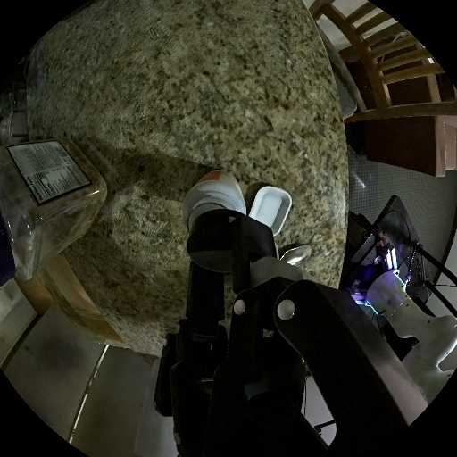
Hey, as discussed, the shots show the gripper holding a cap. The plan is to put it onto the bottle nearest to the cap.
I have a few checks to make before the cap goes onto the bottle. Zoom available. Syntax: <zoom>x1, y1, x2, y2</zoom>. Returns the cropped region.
<zoom>190, 170, 310, 290</zoom>
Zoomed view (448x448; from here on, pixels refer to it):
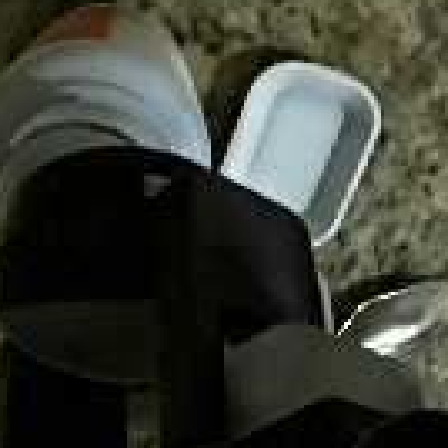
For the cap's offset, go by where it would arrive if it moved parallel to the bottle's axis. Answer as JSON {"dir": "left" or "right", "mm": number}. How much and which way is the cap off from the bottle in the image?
{"dir": "right", "mm": 9}
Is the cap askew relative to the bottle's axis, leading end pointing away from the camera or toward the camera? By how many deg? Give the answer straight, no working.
toward, 21.5 deg
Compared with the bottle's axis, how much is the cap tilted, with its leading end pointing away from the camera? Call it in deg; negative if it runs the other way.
-21.5
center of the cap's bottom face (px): [128, 242]
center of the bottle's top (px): [77, 208]
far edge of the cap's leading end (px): [115, 317]
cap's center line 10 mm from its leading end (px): [123, 291]
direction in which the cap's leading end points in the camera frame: [0.05, -0.71, 0.71]
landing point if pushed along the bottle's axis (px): [129, 212]
